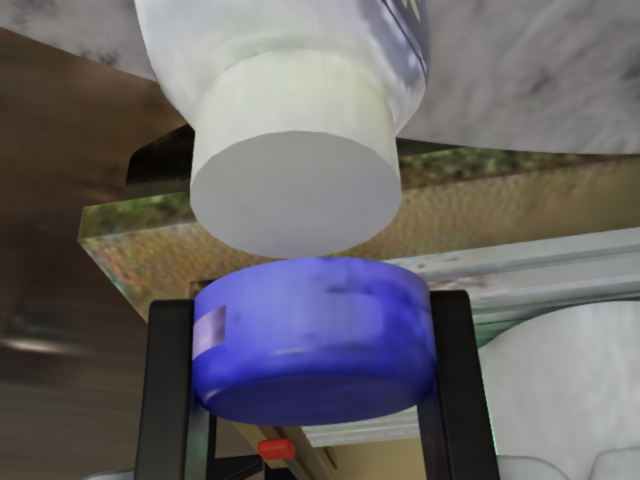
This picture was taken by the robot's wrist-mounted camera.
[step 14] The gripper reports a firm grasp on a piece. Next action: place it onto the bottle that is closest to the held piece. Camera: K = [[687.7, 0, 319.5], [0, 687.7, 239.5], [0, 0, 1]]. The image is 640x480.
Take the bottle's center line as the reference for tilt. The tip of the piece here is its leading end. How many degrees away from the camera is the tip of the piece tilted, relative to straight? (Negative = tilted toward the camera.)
-8°
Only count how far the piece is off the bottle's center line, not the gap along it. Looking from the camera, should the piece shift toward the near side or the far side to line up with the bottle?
Near side
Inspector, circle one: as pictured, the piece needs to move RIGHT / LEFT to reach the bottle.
Left
